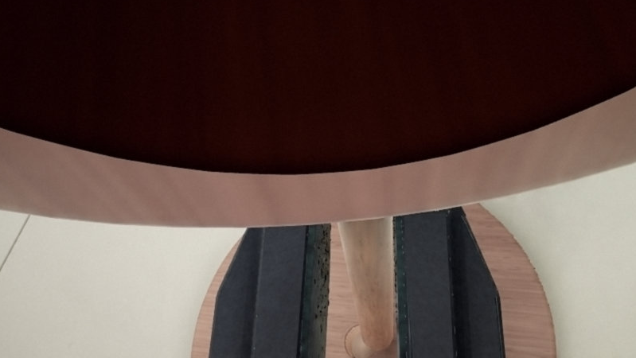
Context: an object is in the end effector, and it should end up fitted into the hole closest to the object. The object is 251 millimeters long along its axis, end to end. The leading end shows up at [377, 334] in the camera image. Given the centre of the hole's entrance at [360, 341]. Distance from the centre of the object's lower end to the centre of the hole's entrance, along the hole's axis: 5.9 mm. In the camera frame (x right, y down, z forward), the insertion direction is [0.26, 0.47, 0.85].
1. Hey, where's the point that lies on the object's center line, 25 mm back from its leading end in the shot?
[375, 319]
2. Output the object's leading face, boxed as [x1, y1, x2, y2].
[361, 318, 393, 350]
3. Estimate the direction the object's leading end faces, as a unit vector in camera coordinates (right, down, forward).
[0.06, 0.47, 0.88]
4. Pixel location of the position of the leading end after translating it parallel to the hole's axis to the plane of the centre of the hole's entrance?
[380, 337]
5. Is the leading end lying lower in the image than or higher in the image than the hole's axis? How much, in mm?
Higher, 1.1 mm
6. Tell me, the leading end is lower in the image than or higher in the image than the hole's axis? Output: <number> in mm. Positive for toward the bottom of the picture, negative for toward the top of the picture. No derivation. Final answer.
-1.1
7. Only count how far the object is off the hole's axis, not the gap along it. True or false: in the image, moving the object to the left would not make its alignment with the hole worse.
True
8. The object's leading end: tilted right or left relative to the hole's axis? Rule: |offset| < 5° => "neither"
Left
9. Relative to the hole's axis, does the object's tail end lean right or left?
Right
